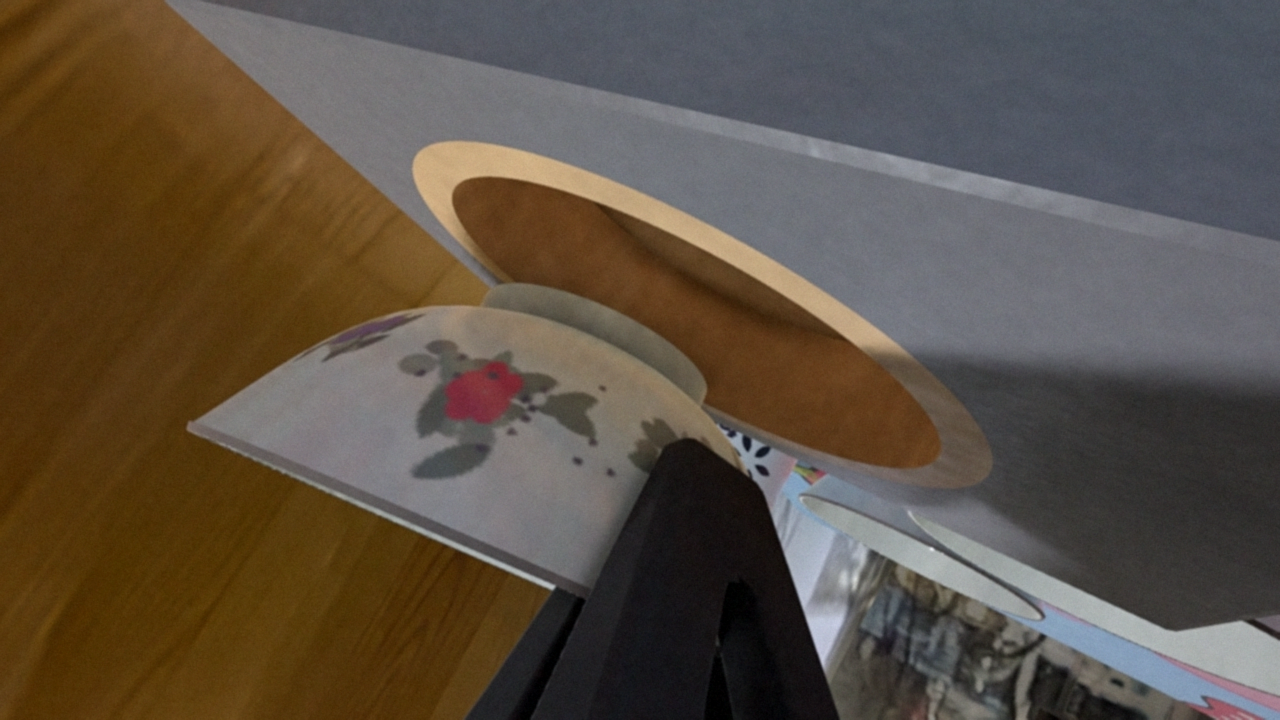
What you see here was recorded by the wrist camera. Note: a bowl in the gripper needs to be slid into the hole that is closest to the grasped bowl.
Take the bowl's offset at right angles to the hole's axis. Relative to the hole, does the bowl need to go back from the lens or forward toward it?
Forward toward the lens, 12 mm.
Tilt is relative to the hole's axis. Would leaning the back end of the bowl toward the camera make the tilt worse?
Yes
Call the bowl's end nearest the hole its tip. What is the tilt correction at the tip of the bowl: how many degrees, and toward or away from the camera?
9.2° toward the camera
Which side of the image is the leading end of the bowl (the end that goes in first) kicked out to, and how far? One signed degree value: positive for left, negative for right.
5.6°
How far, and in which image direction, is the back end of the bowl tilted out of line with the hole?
5.6° to the right
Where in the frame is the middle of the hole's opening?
(681, 341)
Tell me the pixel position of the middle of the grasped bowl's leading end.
(594, 350)
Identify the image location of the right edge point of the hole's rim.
(904, 468)
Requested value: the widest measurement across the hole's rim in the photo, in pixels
551 px
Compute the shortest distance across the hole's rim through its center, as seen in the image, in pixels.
136 px
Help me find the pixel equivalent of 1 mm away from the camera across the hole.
1.5
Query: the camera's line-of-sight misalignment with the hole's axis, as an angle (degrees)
76.8°
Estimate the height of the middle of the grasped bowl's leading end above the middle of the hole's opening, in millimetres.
6 mm
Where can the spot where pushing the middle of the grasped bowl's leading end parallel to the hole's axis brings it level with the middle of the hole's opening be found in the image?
(611, 321)
